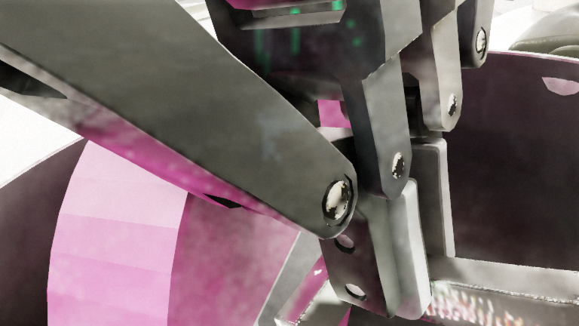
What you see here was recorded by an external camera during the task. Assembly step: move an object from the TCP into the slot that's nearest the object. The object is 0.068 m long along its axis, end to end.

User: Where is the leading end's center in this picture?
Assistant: (334, 260)
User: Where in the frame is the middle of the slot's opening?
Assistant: (304, 256)
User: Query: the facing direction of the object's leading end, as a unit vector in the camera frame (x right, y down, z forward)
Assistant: [-0.71, 0.04, 0.70]
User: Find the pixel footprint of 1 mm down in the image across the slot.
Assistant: 3.4
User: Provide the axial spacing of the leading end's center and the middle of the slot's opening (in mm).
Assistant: 9.5 mm
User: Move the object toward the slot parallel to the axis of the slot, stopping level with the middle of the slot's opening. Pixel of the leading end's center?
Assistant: (305, 256)
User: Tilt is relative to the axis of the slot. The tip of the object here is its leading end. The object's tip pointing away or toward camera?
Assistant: away
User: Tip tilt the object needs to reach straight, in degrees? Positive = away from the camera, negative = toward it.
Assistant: -20.2°
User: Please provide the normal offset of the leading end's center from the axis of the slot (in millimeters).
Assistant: 0.3 mm
